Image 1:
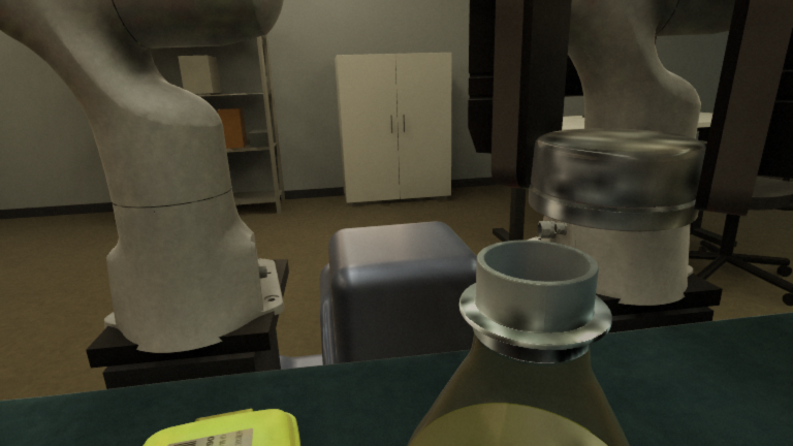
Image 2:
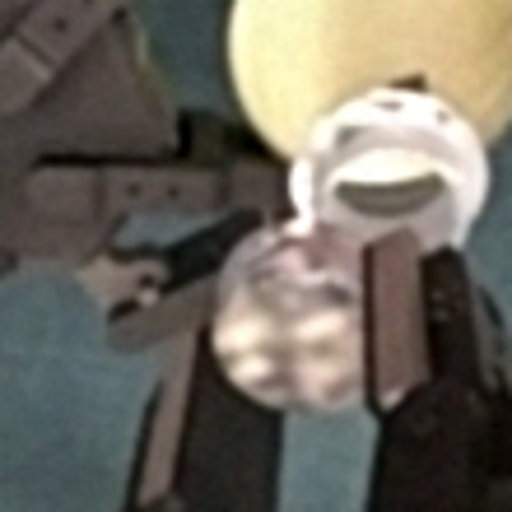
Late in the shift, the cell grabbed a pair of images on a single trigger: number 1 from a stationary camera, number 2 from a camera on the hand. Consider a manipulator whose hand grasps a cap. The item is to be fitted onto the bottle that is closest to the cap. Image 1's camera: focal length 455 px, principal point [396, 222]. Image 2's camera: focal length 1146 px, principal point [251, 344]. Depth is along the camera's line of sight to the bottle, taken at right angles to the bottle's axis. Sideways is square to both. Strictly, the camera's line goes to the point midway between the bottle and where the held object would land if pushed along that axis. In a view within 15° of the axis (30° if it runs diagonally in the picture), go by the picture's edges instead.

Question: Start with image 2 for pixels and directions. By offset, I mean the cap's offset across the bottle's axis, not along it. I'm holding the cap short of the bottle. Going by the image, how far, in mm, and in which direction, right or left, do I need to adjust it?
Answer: 12.8 mm, right
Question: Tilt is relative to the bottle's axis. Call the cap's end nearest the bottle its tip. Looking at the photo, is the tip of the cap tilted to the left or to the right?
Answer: To the right.
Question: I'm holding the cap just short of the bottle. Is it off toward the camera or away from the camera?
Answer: It's off away from the camera.
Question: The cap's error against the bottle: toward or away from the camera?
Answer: Away
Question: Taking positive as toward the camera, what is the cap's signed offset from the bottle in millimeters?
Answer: -4.4 mm
